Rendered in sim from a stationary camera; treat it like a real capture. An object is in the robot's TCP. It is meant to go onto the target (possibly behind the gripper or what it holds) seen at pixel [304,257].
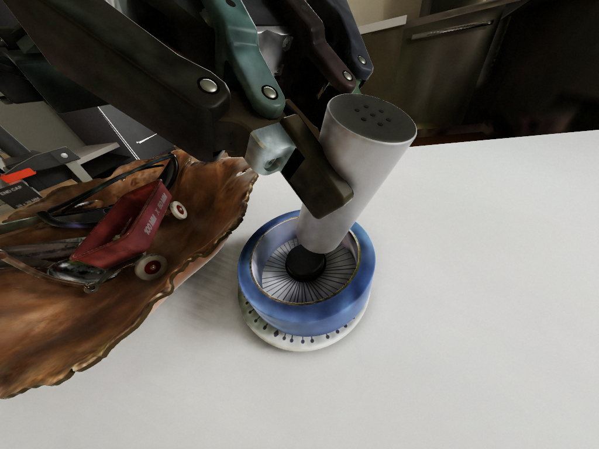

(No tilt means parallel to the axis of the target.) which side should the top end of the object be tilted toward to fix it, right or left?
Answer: left
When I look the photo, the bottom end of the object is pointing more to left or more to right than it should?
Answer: left
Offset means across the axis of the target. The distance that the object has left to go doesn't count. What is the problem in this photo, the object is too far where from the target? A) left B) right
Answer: B
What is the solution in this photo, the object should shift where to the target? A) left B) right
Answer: A
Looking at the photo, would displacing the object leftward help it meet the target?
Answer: Yes
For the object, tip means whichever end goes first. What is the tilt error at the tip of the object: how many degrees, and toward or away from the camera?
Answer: 16° away from the camera
